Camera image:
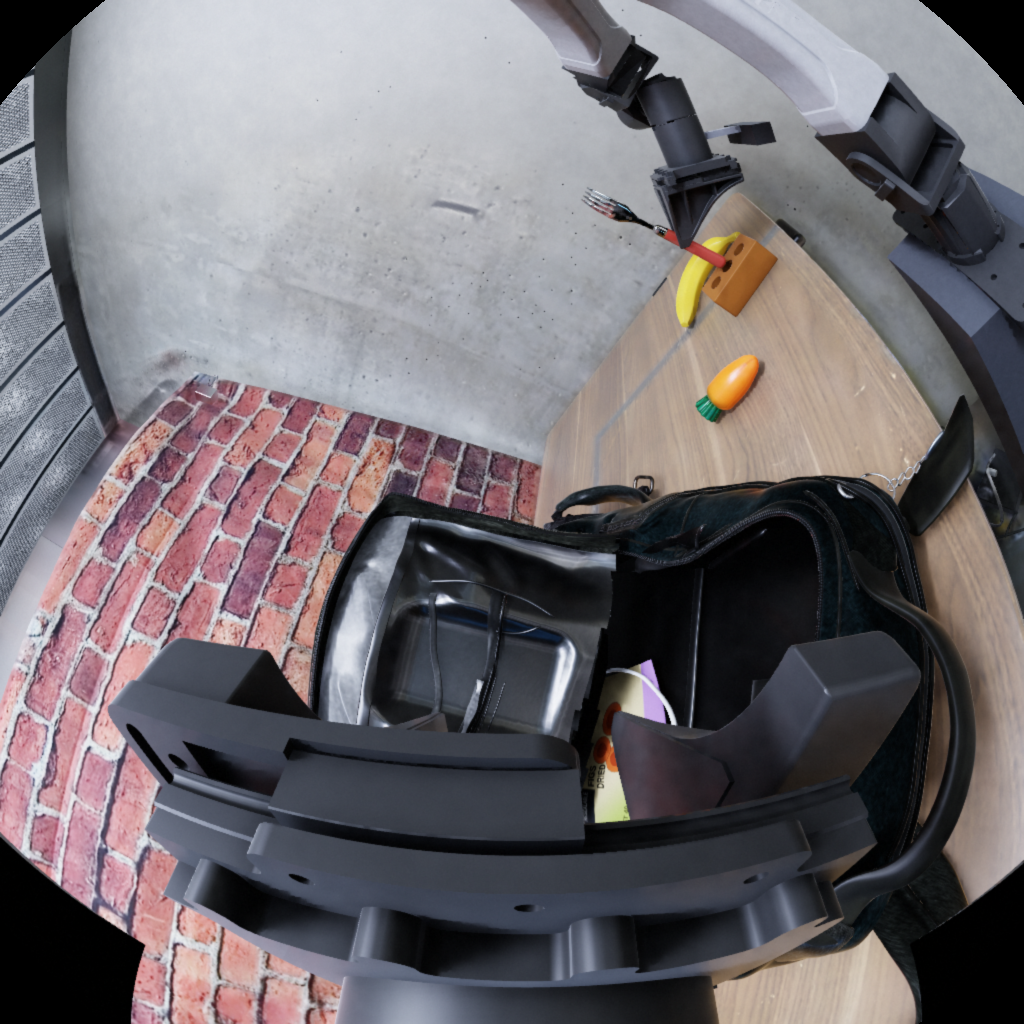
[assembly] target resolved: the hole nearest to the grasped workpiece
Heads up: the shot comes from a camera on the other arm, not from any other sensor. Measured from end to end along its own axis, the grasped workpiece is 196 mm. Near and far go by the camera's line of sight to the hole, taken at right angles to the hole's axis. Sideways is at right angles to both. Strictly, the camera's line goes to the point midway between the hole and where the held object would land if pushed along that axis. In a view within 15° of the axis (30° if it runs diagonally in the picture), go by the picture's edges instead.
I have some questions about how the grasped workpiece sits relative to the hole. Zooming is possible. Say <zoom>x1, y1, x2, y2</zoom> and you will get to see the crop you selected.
<zoom>650, 210, 750, 310</zoom>
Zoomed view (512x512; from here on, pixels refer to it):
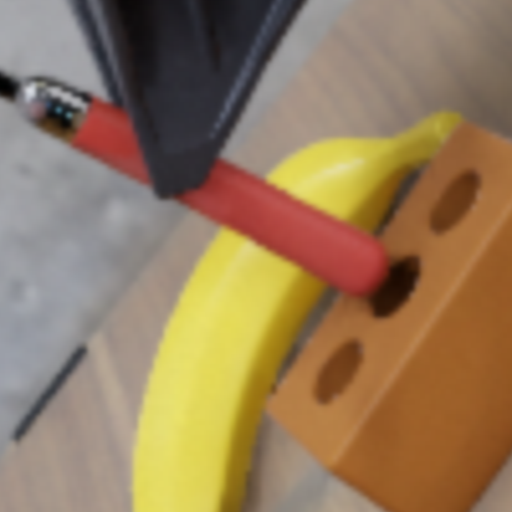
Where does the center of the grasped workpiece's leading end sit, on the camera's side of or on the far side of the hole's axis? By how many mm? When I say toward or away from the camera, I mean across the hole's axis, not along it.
Can't tell exactly from this view: somewhere between 4.0 mm to the camera's side and 9.0 mm to the far side. I'd look again from closer, or from another side.
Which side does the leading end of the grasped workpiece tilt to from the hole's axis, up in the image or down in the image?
Up
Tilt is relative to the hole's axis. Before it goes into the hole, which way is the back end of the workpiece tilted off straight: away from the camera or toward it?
The back end is tilted 5° away from the camera.
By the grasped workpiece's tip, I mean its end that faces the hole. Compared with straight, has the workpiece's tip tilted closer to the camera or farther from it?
Closer to the camera.
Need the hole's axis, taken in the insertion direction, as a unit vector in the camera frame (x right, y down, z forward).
[0.90, 0.34, 0.25]
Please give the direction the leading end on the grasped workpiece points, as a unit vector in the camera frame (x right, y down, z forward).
[0.93, 0.34, 0.13]
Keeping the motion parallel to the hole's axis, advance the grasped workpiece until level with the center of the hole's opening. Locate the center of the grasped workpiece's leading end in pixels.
(394, 287)
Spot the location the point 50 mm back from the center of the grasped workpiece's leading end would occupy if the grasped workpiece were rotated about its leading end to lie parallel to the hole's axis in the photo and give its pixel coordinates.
(225, 168)
